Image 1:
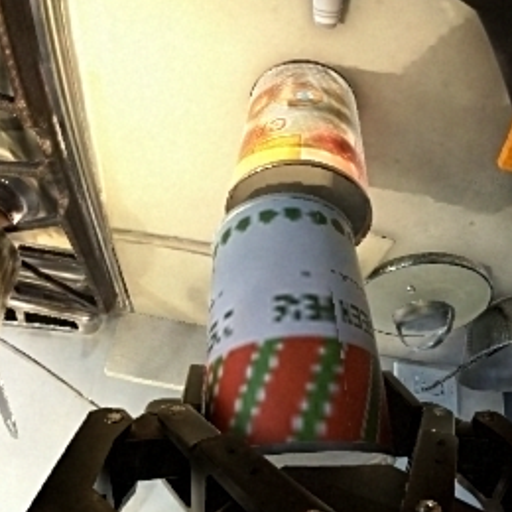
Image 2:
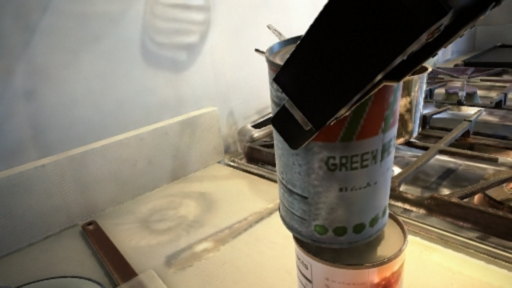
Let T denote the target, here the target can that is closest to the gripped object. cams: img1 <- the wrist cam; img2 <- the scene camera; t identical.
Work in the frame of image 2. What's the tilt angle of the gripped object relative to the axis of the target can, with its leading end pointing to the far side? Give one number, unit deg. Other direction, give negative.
10
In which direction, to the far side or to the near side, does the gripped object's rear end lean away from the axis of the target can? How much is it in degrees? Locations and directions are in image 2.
10 degrees to the near side
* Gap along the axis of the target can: 8.1 mm
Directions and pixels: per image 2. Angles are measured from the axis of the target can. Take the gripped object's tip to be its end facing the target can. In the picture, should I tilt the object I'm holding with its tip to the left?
No
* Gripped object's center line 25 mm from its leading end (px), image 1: [286, 286]
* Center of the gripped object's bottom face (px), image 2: [331, 207]
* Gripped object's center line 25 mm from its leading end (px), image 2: [332, 179]
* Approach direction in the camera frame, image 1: [0.15, -0.87, 0.46]
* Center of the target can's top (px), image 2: [347, 227]
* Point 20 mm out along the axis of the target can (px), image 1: [296, 251]
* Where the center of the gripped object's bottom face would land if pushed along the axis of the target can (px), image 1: [284, 236]
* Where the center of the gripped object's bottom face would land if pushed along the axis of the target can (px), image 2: [332, 217]
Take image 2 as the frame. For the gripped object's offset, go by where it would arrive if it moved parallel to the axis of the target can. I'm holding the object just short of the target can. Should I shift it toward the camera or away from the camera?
I should shift it toward the camera.
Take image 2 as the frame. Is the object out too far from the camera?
Yes
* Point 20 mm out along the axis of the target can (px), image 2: [347, 201]
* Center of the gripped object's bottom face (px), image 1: [283, 248]
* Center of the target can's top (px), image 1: [298, 219]
